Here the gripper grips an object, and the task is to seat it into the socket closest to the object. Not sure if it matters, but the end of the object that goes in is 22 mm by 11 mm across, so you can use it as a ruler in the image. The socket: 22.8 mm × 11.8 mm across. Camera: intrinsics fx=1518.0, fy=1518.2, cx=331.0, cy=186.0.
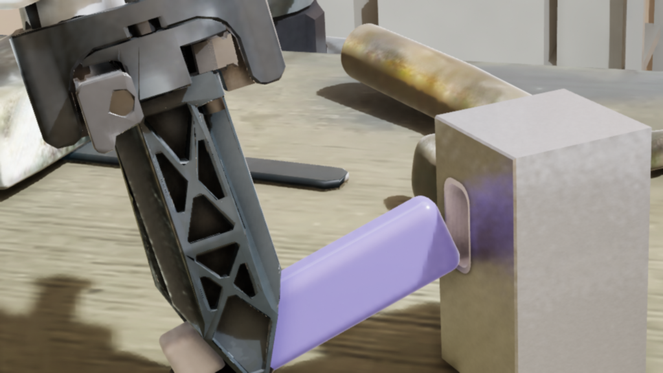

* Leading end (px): (445, 227)
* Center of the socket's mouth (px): (457, 225)
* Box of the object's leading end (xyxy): [427, 193, 463, 260]
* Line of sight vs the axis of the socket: 63°
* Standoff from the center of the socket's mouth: 0.004 m
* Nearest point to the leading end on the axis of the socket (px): (444, 228)

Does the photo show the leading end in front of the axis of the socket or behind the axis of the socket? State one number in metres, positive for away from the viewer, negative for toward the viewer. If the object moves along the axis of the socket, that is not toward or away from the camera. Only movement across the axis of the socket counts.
-0.001

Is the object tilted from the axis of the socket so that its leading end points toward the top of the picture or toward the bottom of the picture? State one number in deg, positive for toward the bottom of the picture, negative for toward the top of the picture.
-15

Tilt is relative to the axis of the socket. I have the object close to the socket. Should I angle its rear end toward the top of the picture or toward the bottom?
Top

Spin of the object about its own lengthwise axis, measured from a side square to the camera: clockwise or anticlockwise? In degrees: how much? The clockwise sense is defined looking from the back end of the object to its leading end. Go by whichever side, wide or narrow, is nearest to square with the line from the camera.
23° clockwise

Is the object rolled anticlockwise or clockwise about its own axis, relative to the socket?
Anticlockwise

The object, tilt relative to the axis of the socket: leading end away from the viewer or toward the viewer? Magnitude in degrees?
17° toward

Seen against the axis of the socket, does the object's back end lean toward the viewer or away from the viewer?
Away
